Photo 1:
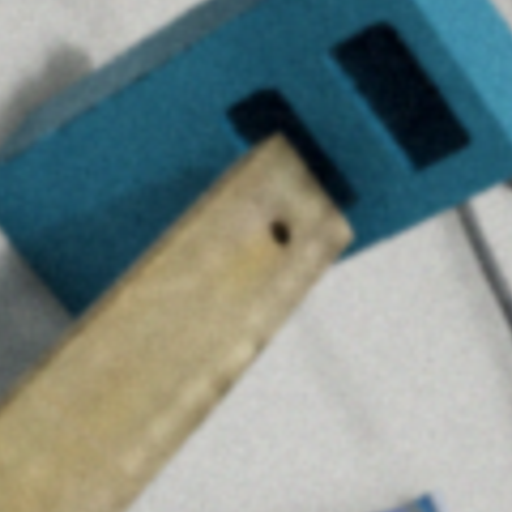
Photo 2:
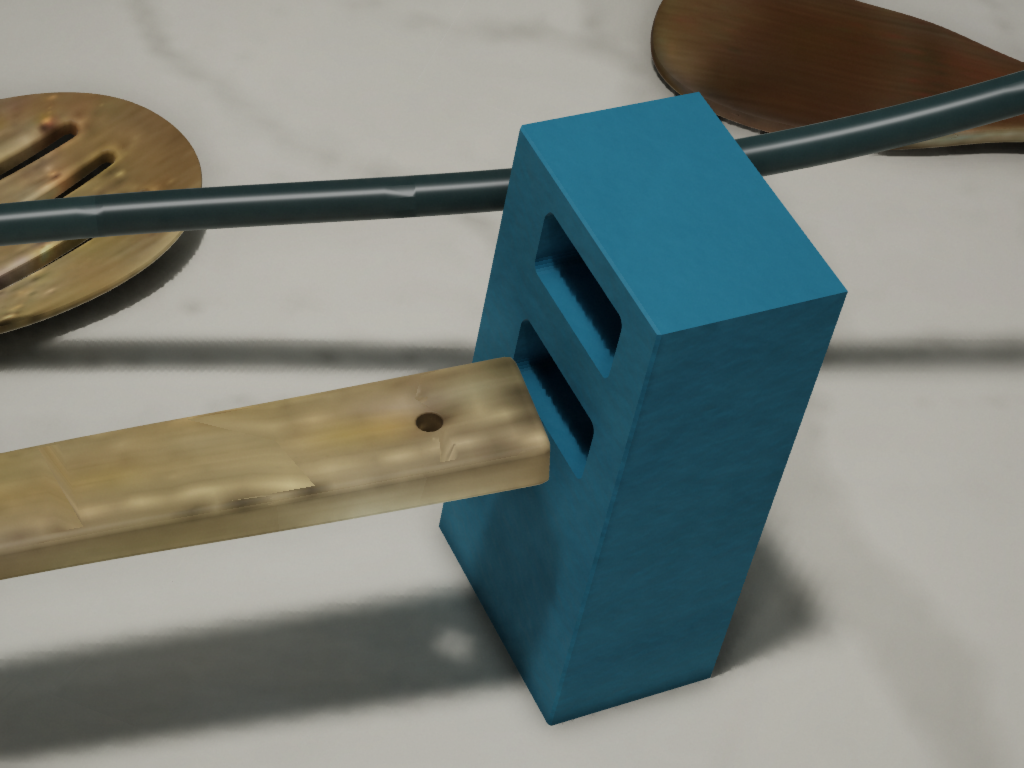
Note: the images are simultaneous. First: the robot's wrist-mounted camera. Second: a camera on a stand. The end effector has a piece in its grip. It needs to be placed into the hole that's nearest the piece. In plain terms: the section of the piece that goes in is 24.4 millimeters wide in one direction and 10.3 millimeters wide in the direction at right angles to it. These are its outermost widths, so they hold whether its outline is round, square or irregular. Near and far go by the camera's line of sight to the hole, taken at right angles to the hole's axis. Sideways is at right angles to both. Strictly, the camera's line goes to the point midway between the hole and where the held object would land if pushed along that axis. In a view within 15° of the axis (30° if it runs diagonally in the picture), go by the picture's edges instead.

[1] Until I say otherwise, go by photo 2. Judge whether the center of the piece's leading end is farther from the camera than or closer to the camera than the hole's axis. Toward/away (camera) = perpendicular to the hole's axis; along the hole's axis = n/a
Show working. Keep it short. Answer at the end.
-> Photo 2: leading end at (533, 417), hole at (551, 397)
Photo 1: leading end at (302, 191), hole at (287, 159)
Let g be the gap along the axis, d the offset away from photo 2's camera, and s the offset downward in photo 2
s ≈ 2.6 mm
In photo 2 it looks 3.9 mm out along the axis: 0.91 g + 0.41 d = 3.9
In photo 1 it looks 5.2 mm across the axis (right is positive): -0.93 d + 0.36 s = 5.2
Solving: g = 6.4 mm, d = -4.6 mm
Answer: closer
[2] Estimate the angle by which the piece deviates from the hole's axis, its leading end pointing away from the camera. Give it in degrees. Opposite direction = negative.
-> -11
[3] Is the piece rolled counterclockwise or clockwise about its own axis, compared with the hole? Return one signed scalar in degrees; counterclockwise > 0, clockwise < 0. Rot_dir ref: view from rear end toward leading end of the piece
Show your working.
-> Across its leading end, its midline runs from (513, 371) to (554, 465)
Matched to the hole, that would run from (513, 367) to (554, 468)
So it's rolled about 5° counterclockwise
Answer: 5
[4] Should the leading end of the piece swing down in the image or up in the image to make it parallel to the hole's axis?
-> up
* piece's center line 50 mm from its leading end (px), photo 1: (168, 333)
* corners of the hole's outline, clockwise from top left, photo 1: (212, 116), (272, 81), (361, 201), (300, 231)
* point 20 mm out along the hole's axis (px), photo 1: (258, 214)
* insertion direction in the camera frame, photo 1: [0.28, -0.42, 0.86]
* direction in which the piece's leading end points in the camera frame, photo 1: [0.46, -0.36, 0.81]
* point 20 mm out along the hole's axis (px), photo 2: (449, 422)
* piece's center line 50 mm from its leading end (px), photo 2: (251, 475)
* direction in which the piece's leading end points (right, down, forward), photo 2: [0.96, -0.19, 0.21]
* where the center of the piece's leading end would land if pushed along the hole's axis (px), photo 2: (565, 409)
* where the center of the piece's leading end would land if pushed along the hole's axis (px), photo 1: (310, 174)
